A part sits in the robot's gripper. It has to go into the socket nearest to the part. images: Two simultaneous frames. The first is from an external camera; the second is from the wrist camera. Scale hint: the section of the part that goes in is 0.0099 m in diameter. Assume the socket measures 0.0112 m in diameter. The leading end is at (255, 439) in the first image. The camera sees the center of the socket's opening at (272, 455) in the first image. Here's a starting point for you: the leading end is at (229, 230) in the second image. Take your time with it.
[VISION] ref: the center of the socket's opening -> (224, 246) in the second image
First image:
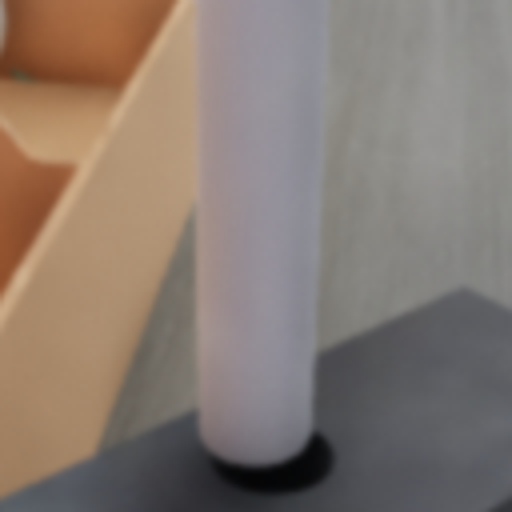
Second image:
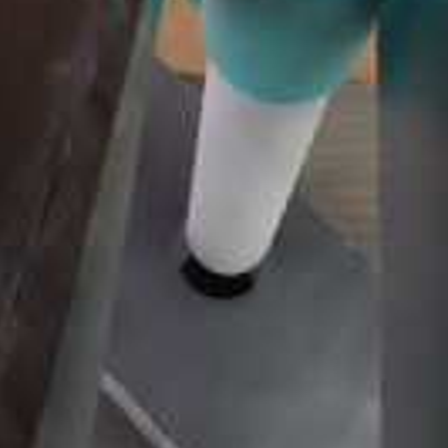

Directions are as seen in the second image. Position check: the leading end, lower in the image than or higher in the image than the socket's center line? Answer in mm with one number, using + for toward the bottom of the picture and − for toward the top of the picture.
-1.6

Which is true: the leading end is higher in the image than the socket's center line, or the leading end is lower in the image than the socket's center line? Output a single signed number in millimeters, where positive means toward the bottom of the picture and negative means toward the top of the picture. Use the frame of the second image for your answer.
-1.6

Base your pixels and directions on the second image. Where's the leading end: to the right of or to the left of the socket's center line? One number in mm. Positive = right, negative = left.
0.5

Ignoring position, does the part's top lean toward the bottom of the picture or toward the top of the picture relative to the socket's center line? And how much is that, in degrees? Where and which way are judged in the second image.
Up, 1°
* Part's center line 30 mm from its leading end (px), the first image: (260, 122)
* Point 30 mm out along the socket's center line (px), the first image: (283, 143)
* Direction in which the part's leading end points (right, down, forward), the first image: [-0.03, 0.85, 0.53]
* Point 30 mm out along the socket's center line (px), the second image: (236, 197)
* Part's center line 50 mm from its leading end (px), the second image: (256, 126)
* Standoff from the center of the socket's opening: 1.3 mm
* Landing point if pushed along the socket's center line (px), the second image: (228, 232)
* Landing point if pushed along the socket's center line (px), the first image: (254, 451)
